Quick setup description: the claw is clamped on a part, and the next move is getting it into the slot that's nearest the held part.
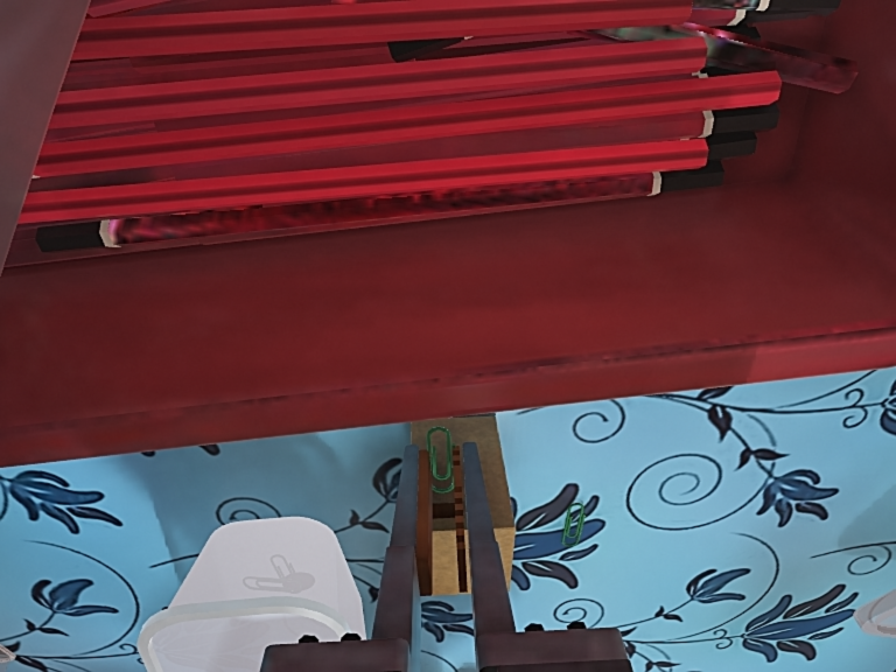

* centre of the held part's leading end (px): (442, 492)
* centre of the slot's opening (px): (443, 510)
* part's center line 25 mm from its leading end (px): (441, 437)
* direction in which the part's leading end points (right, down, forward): [0.01, 0.78, 0.62]
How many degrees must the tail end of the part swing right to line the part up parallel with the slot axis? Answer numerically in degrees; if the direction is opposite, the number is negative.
0
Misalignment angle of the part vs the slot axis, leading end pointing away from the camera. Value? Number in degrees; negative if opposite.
4
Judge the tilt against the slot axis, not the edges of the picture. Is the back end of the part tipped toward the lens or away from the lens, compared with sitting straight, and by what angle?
Toward the lens, 4°
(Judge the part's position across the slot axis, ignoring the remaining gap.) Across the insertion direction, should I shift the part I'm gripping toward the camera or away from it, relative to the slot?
I should shift it toward the camera.
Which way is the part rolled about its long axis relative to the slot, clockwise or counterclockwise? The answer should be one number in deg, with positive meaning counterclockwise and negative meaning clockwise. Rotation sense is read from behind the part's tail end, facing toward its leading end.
-3
